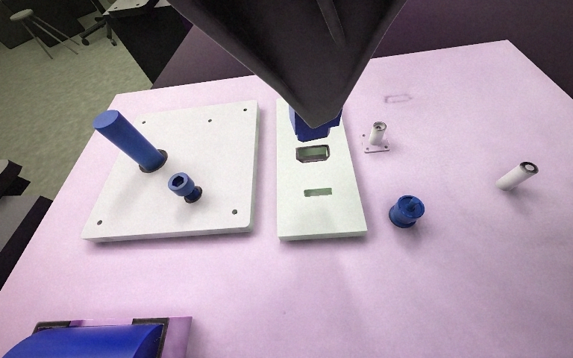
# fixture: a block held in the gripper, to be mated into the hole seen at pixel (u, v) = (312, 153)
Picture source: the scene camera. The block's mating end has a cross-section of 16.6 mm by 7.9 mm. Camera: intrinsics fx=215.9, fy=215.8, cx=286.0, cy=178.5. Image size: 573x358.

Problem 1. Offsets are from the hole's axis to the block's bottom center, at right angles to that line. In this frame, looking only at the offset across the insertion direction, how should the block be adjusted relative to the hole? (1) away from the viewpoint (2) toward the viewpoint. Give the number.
1
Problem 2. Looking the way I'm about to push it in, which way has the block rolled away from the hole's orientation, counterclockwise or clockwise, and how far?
Counterclockwise, 11.5°.
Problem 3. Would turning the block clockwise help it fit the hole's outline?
Yes.
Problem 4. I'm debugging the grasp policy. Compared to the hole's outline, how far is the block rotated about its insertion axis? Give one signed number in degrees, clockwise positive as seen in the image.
-11.5°
